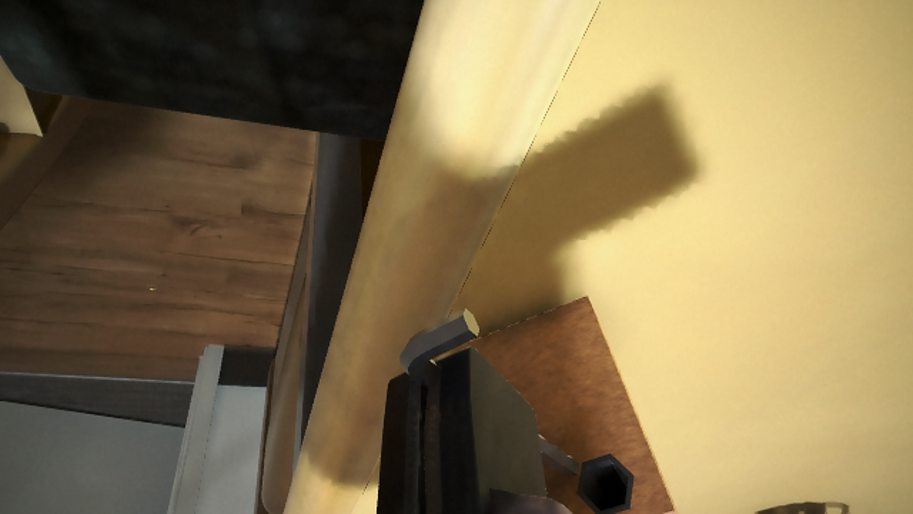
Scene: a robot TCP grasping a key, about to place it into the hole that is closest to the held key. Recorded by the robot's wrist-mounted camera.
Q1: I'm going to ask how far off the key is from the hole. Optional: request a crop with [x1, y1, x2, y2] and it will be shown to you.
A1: [490, 354, 650, 514]
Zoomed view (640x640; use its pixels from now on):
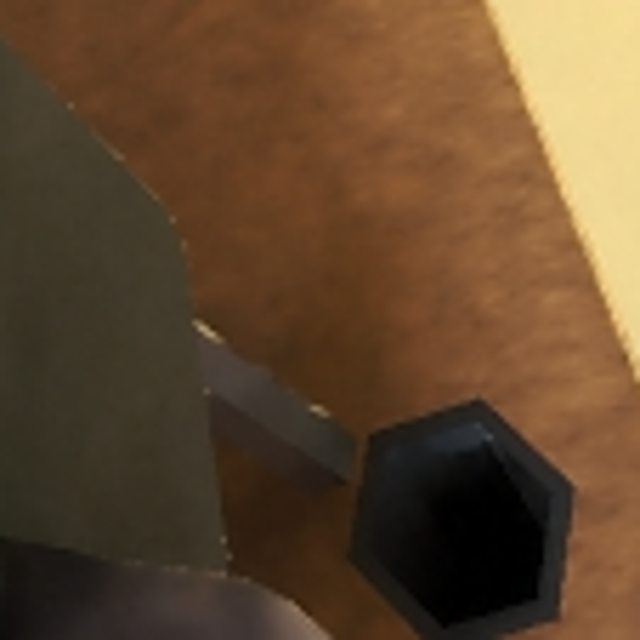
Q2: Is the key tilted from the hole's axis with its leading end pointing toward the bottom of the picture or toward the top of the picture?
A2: up
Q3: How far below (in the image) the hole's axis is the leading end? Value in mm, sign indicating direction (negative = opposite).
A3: -4.0
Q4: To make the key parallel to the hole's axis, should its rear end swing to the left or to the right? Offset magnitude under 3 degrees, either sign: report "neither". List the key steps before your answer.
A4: Leading end at [321, 454]
10 mm back along its center line: [242, 401]
If it were straight, that would be at [271, 389]
The difference has a component of 30.2 px to the left
At about 19.03 px/mm, that's 30.2 / 19.03 = 1.6 mm
Its rear end leans asin(1.6 / 10) = 9° that way, so its leading end points to the right
So: right
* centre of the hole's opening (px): [459, 523]
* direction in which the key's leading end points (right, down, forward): [0.54, 0.52, 0.66]
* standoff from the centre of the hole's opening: 1.6 mm
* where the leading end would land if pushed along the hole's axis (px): [329, 464]
